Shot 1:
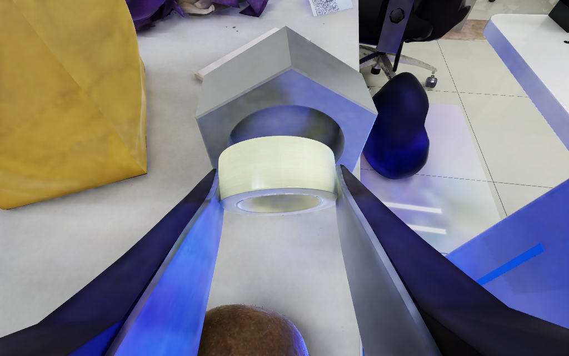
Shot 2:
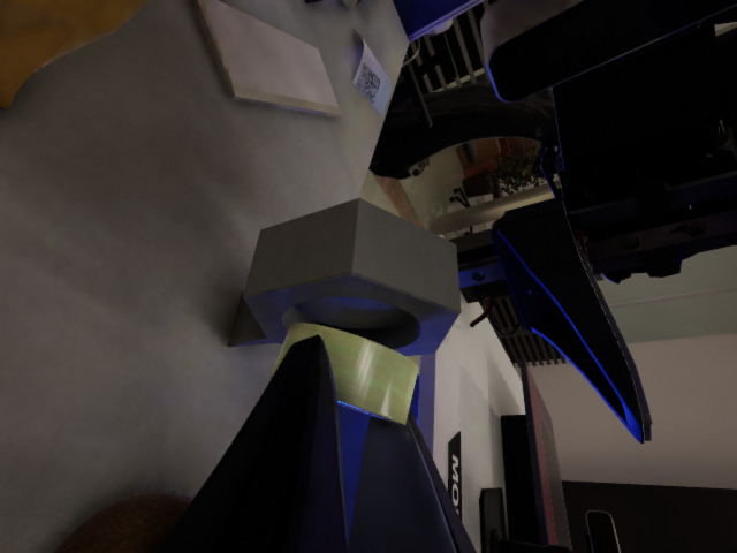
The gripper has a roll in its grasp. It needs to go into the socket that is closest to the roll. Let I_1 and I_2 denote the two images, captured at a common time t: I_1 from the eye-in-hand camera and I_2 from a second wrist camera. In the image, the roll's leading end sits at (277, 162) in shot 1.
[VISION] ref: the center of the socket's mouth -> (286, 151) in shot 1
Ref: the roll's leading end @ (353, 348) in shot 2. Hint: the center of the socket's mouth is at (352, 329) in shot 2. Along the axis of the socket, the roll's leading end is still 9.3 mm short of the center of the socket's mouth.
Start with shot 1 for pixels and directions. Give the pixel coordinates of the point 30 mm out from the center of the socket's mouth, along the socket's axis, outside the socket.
(292, 212)
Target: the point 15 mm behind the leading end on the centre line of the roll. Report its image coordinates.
(279, 198)
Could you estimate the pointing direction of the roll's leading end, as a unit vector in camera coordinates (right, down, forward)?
[-0.06, -0.95, 0.32]
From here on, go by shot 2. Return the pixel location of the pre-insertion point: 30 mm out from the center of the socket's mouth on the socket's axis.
(343, 417)
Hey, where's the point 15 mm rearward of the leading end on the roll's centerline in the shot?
(338, 393)
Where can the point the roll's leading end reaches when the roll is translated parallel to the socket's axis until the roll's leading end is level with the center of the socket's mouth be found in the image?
(356, 322)
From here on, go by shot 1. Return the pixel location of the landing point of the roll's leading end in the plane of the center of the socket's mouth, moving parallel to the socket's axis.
(276, 145)
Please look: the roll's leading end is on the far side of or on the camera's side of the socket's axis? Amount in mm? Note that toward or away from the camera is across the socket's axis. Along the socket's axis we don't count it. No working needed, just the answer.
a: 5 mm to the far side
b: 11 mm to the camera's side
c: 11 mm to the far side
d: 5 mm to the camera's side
d
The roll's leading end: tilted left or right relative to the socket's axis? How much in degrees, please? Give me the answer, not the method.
Right, 0.6°
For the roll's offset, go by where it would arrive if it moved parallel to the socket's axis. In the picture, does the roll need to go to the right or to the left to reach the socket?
It needs to go to the right.
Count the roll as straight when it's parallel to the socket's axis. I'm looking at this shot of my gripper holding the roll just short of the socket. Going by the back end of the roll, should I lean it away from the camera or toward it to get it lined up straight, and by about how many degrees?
Toward the camera, 16.3°
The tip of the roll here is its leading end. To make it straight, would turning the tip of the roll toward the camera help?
No
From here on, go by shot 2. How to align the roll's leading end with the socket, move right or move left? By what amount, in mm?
Left, 1 mm
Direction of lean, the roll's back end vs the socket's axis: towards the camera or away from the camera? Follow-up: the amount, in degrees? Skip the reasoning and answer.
Away, 9.2°
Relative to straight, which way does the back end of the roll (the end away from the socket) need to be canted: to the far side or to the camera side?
Camera side
